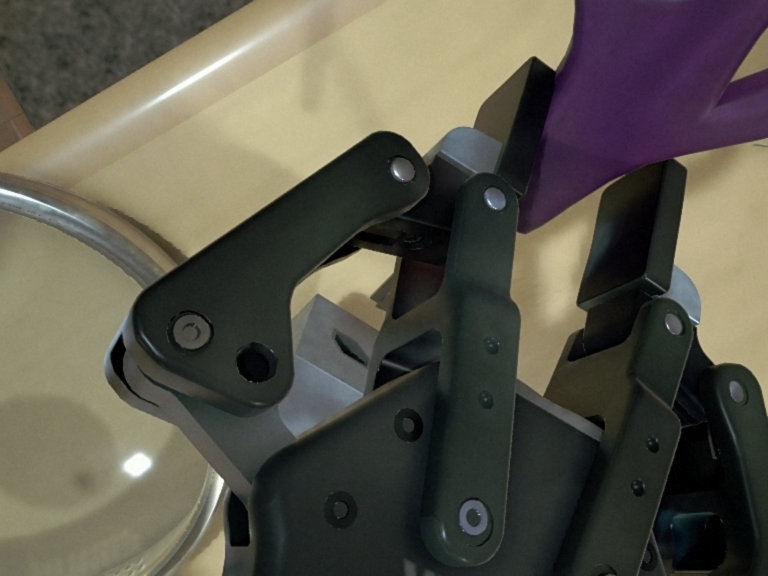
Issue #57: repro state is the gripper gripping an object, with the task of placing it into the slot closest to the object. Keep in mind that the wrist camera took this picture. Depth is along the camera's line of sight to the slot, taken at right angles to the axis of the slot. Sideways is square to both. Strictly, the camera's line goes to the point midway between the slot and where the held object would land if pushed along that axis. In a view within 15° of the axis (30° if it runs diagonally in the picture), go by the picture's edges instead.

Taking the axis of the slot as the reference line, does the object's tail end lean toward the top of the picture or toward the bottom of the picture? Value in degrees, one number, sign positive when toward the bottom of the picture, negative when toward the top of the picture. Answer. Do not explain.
0

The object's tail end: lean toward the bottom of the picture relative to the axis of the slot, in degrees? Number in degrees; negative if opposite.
0

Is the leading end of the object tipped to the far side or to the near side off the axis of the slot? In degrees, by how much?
9 degrees to the far side

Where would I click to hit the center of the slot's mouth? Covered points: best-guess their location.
(351, 349)

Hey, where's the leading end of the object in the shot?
(380, 305)

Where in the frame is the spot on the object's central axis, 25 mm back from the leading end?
(418, 271)

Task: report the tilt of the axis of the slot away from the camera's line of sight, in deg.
44

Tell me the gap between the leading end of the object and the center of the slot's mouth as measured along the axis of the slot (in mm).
22

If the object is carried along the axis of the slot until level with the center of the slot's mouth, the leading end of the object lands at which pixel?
(346, 336)
